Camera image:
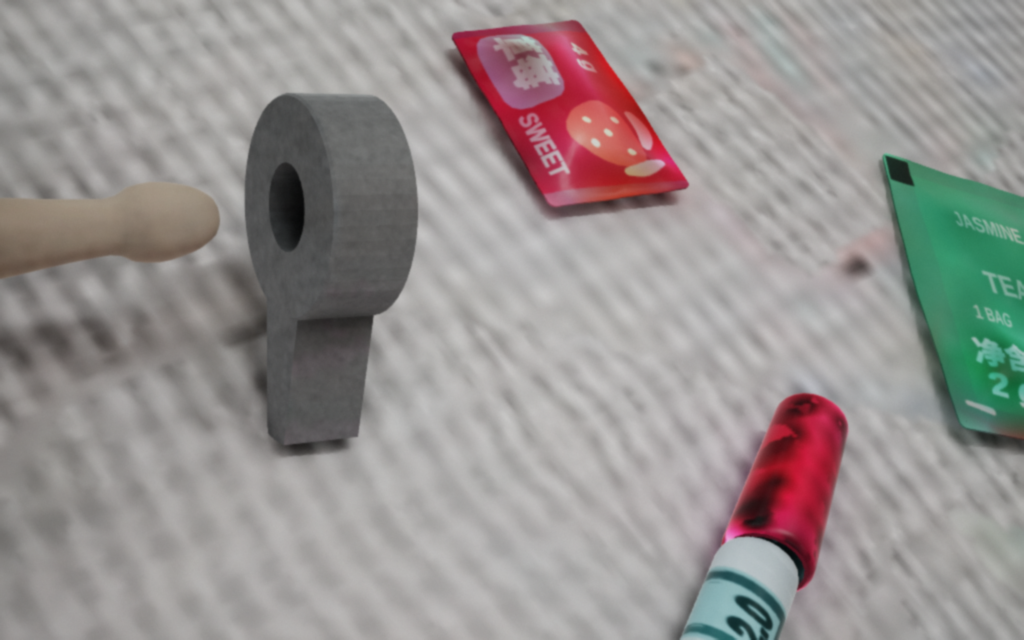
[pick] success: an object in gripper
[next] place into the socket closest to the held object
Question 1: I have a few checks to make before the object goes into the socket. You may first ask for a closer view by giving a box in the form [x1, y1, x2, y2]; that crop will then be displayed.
[0, 50, 420, 470]
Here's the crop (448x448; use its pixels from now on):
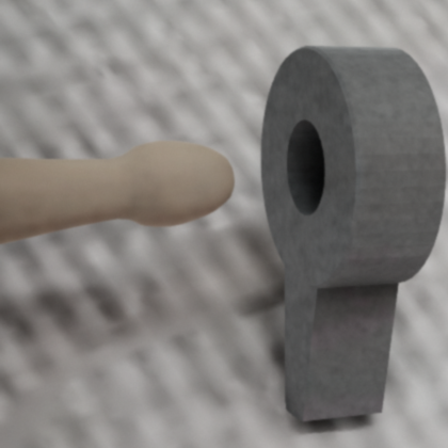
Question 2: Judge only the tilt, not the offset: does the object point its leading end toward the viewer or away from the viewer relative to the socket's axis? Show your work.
Leading end at (232, 176)
20 mm back along its center line: (106, 189)
If it were straight, that would be at (107, 180)
The difference has a component of 2.5 px away from the viewer
At about 1.91 px/mm, that's 2.5 / 1.91 = 1.3 mm
Its tail end leans asin(1.3 / 20) = 4° that way, so its leading end points toward the viewer
=> toward
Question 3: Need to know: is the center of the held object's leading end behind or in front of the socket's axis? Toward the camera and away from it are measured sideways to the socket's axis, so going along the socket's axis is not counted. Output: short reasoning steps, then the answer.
Leading end at (232, 176), socket at (305, 167)
Gap along the axis ≈ 11.2 mm
Pushed straight in, it lands at (297, 175)
Its miss has a component of 8.4 px away from the viewer
Scale that way ≈ 2.44 px/mm
Offset = 8.4 / 2.44 = 3.4 mm
=> behind
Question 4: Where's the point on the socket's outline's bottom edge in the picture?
(307, 215)
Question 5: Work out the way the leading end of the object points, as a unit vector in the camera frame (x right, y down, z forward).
[0.88, -0.13, 0.46]
